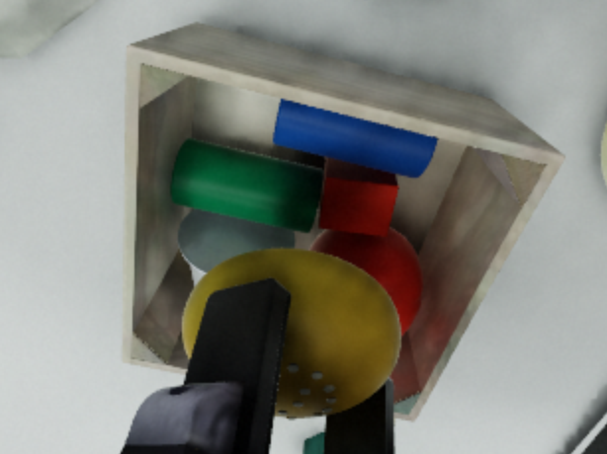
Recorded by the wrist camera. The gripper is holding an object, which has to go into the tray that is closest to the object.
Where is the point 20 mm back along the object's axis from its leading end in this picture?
(285, 379)
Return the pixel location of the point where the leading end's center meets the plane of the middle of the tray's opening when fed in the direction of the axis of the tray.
(297, 281)
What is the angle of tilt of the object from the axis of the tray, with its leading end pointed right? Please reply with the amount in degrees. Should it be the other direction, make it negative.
0
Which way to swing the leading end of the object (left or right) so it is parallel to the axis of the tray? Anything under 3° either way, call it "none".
none
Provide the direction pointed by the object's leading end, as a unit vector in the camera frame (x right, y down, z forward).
[0.07, -0.61, 0.79]
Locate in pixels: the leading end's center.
(293, 321)
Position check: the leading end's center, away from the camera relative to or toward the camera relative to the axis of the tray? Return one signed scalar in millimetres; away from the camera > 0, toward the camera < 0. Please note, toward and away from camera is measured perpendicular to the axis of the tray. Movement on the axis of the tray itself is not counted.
+1
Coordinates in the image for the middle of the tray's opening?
(305, 278)
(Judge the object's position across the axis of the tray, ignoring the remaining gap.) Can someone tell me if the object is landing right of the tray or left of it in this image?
It's landing left of it.
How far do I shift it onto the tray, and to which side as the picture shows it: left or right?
3 mm to the right
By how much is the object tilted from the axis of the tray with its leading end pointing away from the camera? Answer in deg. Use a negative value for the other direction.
-8
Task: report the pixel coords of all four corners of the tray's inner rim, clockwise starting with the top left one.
(140, 62), (551, 164), (408, 414), (130, 359)
